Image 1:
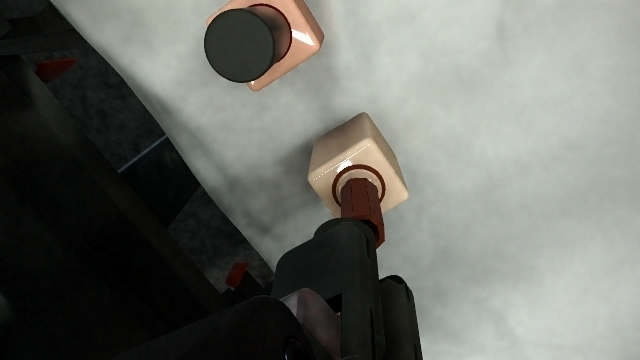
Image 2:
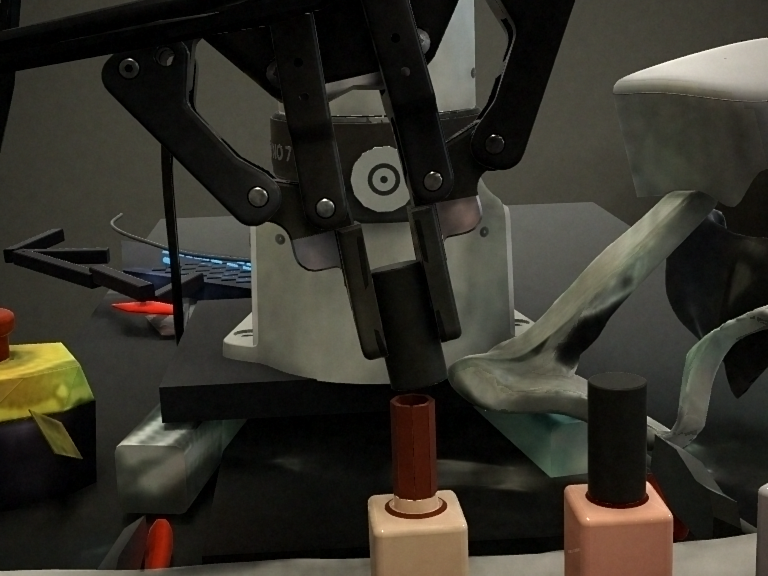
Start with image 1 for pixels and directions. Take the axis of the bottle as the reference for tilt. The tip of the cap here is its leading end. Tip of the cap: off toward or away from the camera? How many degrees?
Toward, 12°
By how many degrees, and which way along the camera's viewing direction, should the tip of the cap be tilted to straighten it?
12° away from the camera
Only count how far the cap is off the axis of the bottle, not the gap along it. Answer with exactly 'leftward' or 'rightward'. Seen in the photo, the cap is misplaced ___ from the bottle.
leftward
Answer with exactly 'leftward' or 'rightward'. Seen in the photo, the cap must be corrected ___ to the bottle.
rightward
